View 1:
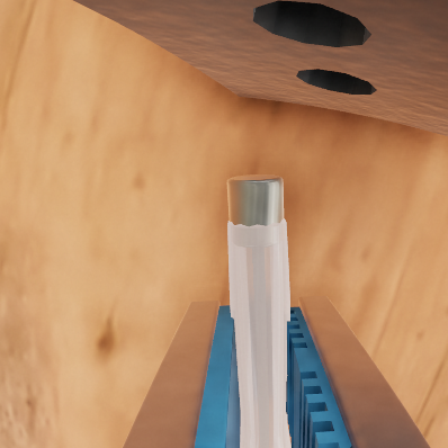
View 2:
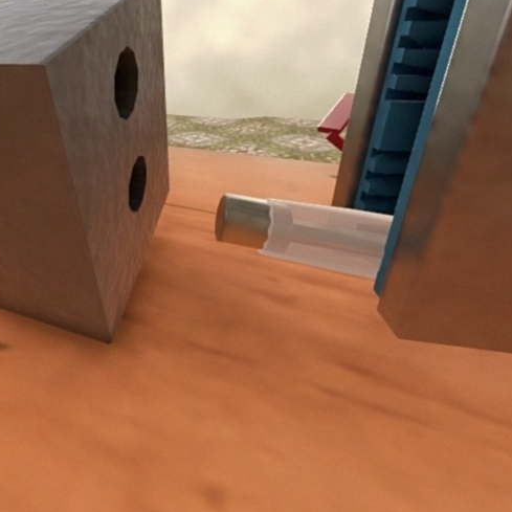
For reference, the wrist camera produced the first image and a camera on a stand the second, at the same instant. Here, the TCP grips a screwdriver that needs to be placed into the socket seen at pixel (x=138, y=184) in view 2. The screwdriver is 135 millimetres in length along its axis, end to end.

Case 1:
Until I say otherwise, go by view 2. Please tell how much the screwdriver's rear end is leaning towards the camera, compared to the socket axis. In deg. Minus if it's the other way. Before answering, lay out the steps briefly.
If it were straight, the screwdriver would be seen about 86° from end-on
It's seen about 101° from end-on
Its rear end leans 101 - 86 = 15° away from the camera, so its leading end points towards the camera
Answer: -15
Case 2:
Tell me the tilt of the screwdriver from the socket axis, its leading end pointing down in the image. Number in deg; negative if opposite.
-1
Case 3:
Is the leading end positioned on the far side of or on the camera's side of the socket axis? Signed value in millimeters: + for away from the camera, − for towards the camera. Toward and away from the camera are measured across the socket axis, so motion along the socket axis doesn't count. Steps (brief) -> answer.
View 2: leading end at (219,217), socket at (138,184)
View 1: leading end at (254,177), socket at (336,82)
Let g be the gap along the axis, d the offset away from view 2's camera, and s the offset downward in view 2
s ≈ 4.0 mm
In view 2 it looks 15.1 mm out along the axis: 0.96 g + 0.28 d - 0.01 s = 15.1
In view 1 it looks -9.8 mm across the axis (right is positive): 0.83 d - 0.56 s = -9.8
Solving: g = 18.4 mm, d = -9.1 mm
Answer: -9.1
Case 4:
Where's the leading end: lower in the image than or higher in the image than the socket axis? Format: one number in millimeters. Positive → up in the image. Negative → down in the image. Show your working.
Leading end at (219,217), socket at (138,184)
Gap along the axis ≈ 18.5 mm
Pushed straight in, it lands at (122,201)
Its miss has a component of 19.2 px down in the image
Scale that way ≈ 4.77 px/mm
Offset = 19.2 / 4.77 = 4.0 mm
Answer: -4.0
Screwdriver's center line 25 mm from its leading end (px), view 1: (260,317)
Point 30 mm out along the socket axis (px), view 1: (301,256)
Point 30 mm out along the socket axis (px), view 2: (288,206)
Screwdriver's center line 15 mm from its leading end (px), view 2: (308,233)
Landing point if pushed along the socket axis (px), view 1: (274,69)
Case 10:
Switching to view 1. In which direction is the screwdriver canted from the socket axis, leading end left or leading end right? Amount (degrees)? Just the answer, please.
12° left
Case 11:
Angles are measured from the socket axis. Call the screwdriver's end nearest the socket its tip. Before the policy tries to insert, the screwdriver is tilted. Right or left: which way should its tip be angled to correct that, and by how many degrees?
Right, 12 degrees
